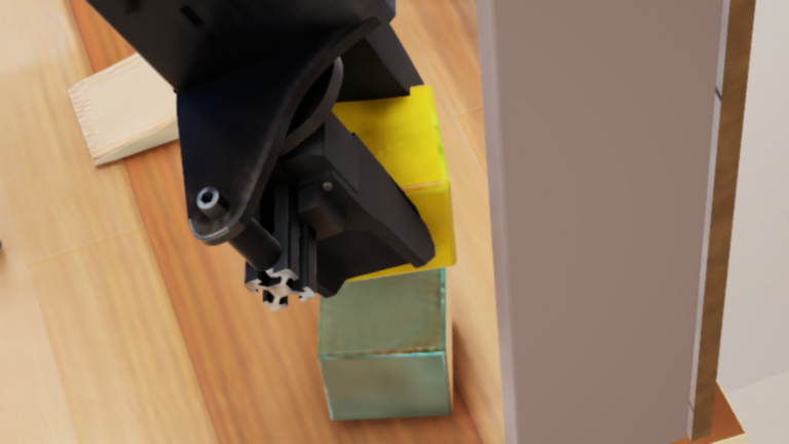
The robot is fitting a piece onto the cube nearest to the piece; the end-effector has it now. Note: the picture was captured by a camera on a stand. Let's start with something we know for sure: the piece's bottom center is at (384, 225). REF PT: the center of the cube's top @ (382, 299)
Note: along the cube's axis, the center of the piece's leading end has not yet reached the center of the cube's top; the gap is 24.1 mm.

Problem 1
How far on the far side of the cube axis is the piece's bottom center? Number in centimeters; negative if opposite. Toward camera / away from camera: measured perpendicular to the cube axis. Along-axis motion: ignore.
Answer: 0.26
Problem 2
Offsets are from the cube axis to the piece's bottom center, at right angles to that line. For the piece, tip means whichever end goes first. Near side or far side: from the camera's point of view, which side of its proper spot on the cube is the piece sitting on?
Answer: Far side
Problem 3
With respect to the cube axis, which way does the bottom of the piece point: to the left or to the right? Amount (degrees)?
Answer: 0°
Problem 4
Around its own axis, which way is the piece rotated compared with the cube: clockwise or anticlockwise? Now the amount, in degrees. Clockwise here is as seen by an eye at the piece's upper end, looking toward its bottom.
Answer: anticlockwise, 8°
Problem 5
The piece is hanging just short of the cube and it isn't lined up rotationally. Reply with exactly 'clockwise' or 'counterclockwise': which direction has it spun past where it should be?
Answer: counterclockwise
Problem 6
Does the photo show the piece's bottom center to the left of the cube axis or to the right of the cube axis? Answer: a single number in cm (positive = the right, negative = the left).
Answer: 0.29
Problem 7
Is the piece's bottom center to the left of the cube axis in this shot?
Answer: no
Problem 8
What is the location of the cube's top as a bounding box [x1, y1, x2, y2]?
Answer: [316, 243, 446, 357]
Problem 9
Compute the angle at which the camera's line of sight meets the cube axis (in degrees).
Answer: 35°
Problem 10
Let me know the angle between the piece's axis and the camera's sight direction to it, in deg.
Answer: 37°
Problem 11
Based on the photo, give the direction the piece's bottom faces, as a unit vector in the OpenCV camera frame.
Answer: [0.08, 0.60, 0.79]
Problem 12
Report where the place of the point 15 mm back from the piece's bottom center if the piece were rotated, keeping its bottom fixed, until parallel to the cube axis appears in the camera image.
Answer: (378, 183)
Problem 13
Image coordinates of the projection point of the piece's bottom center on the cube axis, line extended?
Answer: (372, 236)
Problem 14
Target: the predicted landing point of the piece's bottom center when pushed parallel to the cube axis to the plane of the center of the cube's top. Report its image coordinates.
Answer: (393, 288)
